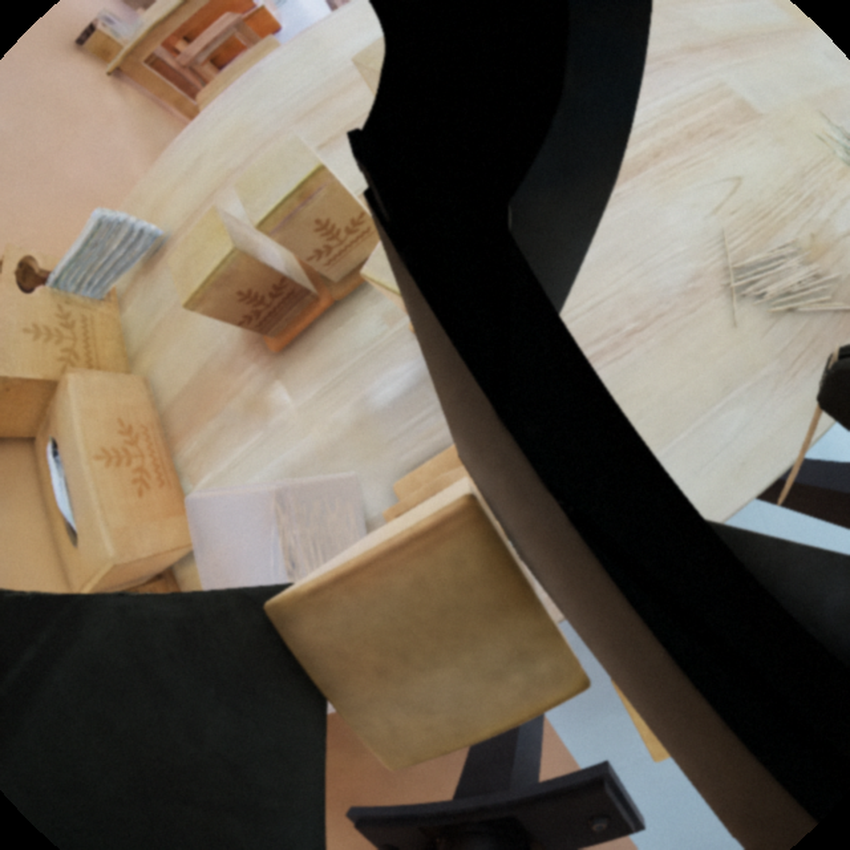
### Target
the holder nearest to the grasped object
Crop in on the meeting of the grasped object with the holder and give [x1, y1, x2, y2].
[170, 400, 570, 800]
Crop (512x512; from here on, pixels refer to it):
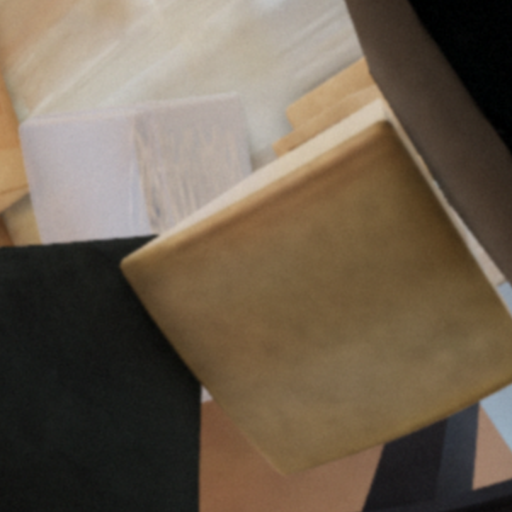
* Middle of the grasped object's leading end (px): [355, 200]
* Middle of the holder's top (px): [335, 164]
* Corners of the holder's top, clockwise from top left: [268, 144], [351, 93], [407, 182], [320, 228]
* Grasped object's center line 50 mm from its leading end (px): [343, 263]
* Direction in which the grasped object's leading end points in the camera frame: [0.10, 0.10, 0.99]
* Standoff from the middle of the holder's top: 11.1 mm
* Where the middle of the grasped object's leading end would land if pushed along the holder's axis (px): [364, 189]
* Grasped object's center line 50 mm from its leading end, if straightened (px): [292, 278]

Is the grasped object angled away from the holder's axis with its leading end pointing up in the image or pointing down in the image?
Down

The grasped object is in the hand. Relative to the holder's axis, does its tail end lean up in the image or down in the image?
Up

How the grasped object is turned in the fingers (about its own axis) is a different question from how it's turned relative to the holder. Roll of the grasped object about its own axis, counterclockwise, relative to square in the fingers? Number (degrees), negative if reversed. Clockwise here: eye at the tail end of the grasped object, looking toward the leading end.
0

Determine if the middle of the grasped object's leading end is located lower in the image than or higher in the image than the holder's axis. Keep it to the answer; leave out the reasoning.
Lower

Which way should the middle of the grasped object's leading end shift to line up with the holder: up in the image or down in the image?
Up

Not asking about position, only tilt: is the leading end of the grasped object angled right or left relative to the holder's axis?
Left

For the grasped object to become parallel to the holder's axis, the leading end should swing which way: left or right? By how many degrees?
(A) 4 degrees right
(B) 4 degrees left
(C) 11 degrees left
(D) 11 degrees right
D
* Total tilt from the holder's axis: 12 degrees
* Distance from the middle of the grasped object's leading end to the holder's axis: 11.6 mm
